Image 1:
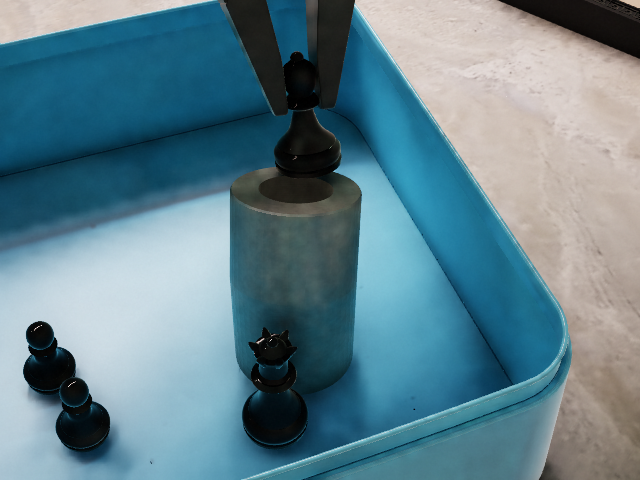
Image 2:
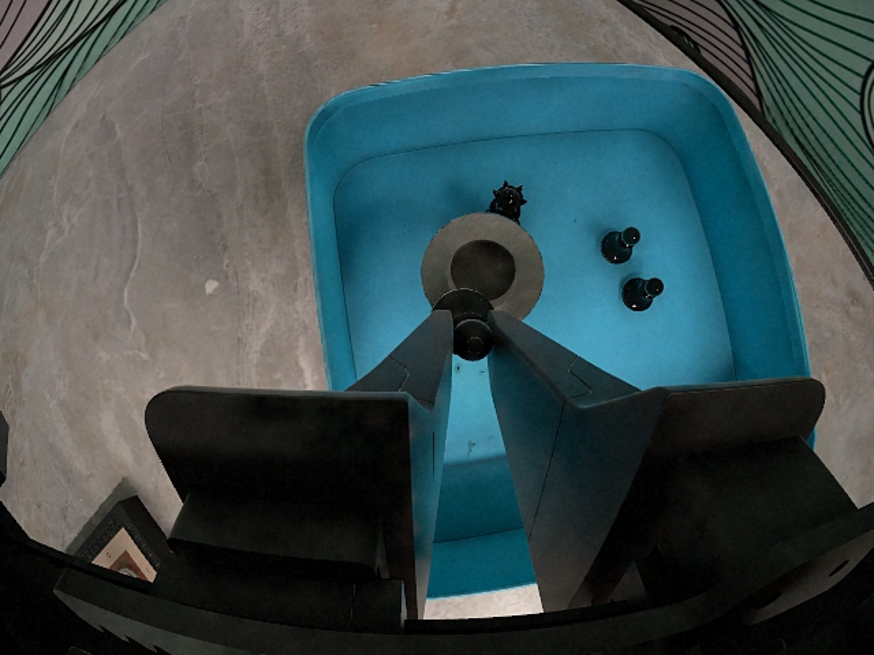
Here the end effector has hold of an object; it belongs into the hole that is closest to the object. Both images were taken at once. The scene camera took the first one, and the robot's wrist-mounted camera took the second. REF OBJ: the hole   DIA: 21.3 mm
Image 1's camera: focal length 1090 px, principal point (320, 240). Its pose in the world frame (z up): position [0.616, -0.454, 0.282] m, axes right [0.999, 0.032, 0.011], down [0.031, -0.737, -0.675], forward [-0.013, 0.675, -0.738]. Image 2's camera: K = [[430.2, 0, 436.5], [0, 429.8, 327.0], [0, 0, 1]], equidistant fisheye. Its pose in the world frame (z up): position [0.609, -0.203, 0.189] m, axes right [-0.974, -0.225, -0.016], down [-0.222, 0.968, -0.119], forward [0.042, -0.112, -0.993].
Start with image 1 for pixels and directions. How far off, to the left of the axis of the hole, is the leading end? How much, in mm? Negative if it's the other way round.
-3
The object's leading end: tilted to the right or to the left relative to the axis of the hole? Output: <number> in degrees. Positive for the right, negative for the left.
8
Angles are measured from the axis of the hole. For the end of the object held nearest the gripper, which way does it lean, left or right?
left
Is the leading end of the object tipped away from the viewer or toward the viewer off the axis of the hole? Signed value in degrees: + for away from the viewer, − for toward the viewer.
6
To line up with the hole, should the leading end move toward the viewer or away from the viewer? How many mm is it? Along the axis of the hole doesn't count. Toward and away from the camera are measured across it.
toward, 14 mm
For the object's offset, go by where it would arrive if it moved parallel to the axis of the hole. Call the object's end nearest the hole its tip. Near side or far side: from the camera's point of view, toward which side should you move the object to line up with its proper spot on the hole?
Near side
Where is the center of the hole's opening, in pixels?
(296, 189)
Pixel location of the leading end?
(308, 164)
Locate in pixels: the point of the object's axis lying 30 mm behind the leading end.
(298, 68)
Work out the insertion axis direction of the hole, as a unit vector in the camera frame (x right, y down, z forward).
[-0.04, 0.91, 0.41]
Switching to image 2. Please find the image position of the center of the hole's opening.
(482, 275)
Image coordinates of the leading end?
(461, 319)
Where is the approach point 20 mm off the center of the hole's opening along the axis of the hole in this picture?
(481, 286)
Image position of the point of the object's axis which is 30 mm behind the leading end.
(473, 342)
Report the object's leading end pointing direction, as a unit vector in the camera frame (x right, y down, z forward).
[-0.03, -0.19, 0.98]
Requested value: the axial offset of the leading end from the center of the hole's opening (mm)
2 mm
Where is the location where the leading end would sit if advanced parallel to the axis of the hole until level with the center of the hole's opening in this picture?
(462, 317)
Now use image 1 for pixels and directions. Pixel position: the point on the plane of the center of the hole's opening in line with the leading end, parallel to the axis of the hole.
(308, 171)
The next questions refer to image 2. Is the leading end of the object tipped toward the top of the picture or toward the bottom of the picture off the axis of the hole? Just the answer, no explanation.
down
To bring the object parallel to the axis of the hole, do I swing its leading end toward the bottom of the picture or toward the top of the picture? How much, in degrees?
up, 4 degrees
